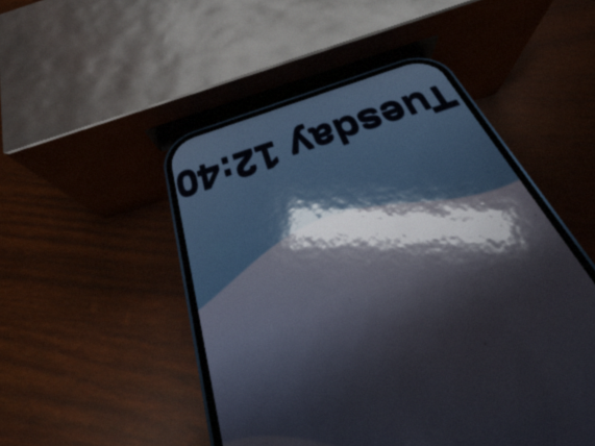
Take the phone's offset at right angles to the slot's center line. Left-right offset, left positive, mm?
-0.7 mm
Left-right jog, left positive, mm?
0.7 mm
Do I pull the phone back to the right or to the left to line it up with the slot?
left
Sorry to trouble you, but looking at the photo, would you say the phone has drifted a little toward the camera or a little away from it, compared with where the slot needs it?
toward
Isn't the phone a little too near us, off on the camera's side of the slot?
Yes
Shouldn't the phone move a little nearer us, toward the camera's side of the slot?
No
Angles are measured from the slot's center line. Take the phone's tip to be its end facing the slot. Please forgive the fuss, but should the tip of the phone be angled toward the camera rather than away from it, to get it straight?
Yes
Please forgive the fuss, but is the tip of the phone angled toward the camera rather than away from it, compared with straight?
No
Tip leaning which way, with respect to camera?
Away from the camera.
